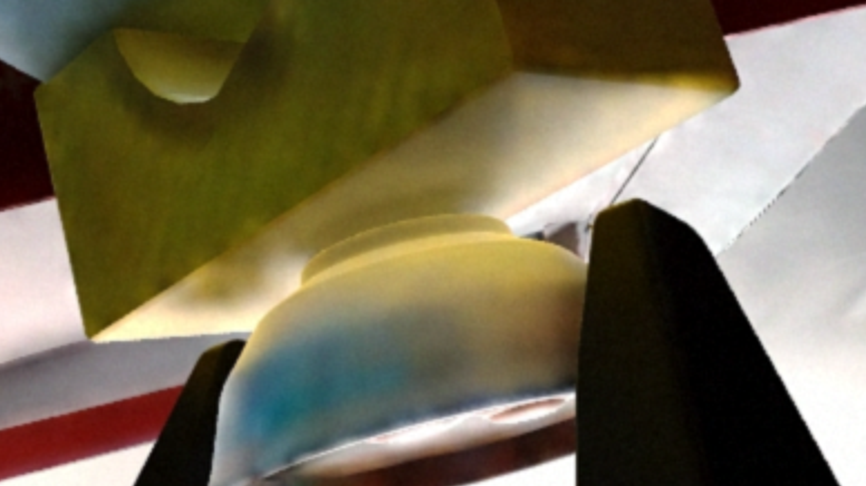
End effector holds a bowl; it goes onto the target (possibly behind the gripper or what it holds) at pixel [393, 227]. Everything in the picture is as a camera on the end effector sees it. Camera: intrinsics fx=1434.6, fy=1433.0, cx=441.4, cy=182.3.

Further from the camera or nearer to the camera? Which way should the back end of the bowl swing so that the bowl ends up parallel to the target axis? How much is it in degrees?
further, 2°

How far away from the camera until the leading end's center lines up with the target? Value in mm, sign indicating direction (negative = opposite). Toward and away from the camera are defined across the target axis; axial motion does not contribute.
-2.1

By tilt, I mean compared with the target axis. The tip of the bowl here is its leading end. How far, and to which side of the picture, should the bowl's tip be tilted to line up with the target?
2° to the left
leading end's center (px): x=405, y=252
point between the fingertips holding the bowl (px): x=442, y=279
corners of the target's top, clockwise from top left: x=80, y=346, x=518, y=64, x=752, y=91, x=316, y=329
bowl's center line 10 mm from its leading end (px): x=430, y=359
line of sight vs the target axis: 74°
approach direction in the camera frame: [-0.27, -0.92, 0.29]
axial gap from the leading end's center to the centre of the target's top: 1.9 mm
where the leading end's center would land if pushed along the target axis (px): x=399, y=232
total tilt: 3°
